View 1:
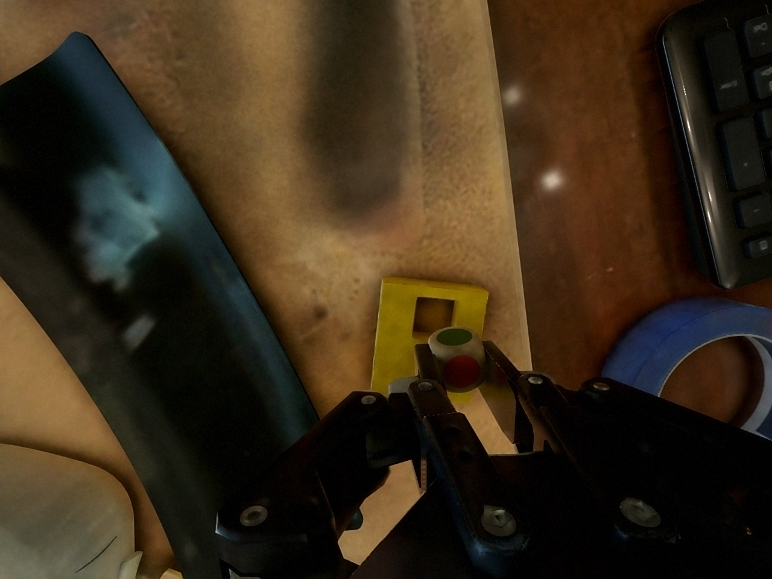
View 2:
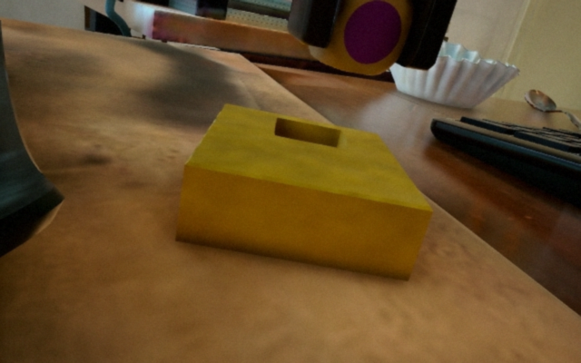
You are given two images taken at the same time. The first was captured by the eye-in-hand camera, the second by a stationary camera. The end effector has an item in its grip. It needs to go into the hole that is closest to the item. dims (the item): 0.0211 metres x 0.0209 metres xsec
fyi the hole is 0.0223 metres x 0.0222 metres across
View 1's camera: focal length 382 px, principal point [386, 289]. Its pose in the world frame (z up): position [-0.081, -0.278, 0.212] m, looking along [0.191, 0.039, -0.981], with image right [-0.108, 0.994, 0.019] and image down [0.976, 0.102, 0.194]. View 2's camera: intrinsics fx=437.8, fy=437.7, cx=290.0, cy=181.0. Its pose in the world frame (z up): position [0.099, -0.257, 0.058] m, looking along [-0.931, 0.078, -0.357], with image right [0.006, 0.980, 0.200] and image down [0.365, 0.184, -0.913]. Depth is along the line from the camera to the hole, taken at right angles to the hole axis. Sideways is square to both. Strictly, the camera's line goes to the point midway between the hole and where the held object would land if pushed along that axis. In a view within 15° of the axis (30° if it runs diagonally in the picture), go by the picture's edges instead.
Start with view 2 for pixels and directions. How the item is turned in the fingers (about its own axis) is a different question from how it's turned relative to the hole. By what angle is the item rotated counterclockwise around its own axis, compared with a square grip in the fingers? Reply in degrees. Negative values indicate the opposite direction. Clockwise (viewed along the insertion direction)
6.0
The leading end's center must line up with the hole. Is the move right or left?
Left
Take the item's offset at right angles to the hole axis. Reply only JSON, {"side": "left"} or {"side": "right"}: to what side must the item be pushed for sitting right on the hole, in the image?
{"side": "left"}
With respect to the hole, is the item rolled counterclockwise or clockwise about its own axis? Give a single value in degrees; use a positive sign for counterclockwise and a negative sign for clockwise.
14.8
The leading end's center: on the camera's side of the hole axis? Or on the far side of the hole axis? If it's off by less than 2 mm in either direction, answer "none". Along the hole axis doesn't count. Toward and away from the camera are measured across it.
Camera's side
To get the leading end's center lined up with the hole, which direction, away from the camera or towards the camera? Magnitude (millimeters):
Away, 5 mm
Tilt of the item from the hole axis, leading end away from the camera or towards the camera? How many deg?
Away, 7.5 degrees
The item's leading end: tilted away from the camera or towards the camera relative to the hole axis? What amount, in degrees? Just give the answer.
Away, 7.5 degrees
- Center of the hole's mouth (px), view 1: [435, 319]
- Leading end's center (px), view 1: [451, 346]
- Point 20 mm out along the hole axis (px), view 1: [442, 331]
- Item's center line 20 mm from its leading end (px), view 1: [460, 370]
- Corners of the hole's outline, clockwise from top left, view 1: [416, 296], [460, 300], [454, 342], [411, 338]
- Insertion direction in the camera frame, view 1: [-0.02, -0.19, 0.98]
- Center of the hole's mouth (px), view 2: [310, 132]
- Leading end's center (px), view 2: [346, 63]
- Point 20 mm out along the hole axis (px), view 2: [325, 66]
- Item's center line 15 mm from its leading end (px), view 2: [362, 6]
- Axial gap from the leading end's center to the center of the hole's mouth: 23 mm
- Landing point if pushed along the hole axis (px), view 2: [327, 140]
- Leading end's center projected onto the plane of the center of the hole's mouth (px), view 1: [443, 331]
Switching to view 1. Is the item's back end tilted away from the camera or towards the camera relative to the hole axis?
Away
